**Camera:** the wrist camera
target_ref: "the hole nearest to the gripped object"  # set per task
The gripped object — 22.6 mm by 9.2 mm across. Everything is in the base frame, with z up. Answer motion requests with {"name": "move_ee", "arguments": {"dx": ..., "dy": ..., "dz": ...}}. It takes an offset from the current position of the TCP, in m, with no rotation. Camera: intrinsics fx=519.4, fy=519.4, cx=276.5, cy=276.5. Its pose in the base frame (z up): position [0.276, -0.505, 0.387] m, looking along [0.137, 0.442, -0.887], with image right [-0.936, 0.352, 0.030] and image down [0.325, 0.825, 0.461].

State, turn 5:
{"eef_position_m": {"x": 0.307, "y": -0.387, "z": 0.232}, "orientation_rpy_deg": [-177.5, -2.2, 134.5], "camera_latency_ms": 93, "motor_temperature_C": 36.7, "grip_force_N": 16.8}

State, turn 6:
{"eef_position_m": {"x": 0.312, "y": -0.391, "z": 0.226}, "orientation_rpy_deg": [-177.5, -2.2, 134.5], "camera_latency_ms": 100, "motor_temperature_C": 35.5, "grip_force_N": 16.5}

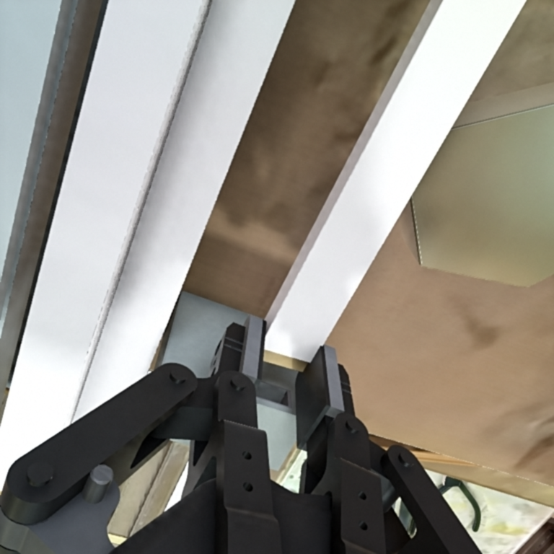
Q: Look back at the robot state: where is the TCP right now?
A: {"x": 0.312, "y": -0.391, "z": 0.226}
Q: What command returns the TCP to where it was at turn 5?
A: {"name": "move_ee", "arguments": {"dx": -0.005, "dy": 0.004, "dz": 0.006}}
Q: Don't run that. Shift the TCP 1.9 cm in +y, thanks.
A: {"name": "move_ee", "arguments": {"dx": 0.000, "dy": 0.019, "dz": 0.000}}
